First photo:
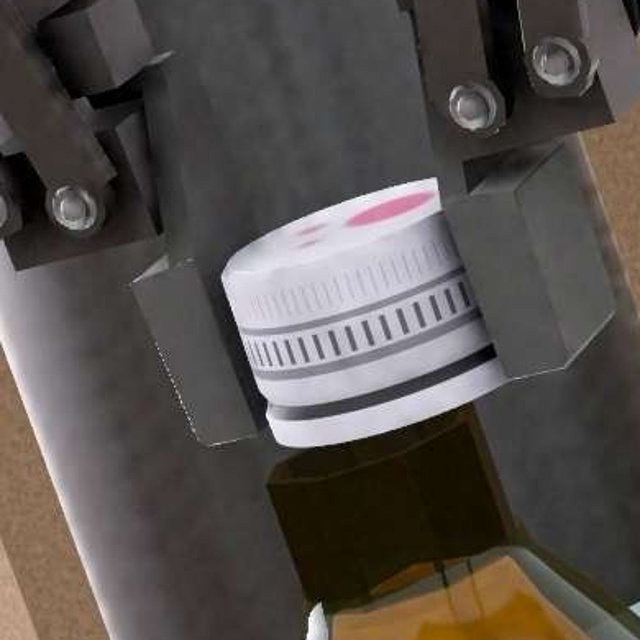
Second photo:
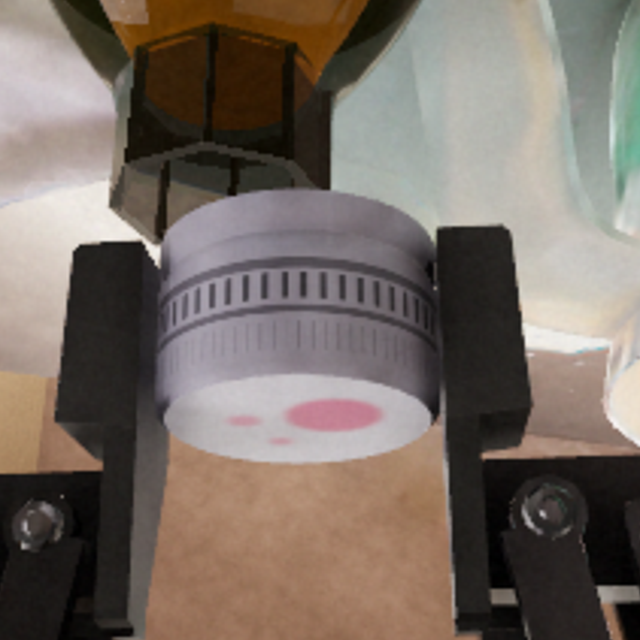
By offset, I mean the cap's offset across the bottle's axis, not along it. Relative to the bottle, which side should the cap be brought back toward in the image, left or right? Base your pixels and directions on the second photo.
Left
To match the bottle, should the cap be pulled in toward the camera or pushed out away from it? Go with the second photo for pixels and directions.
Pulled in
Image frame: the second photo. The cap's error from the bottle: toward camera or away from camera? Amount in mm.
Away from camera, 1.8 mm.
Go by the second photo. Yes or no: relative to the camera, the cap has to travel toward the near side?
Yes
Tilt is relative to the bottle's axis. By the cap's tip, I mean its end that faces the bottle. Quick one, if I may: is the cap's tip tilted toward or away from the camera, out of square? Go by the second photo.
Toward
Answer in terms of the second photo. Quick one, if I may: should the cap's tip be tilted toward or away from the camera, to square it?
Away
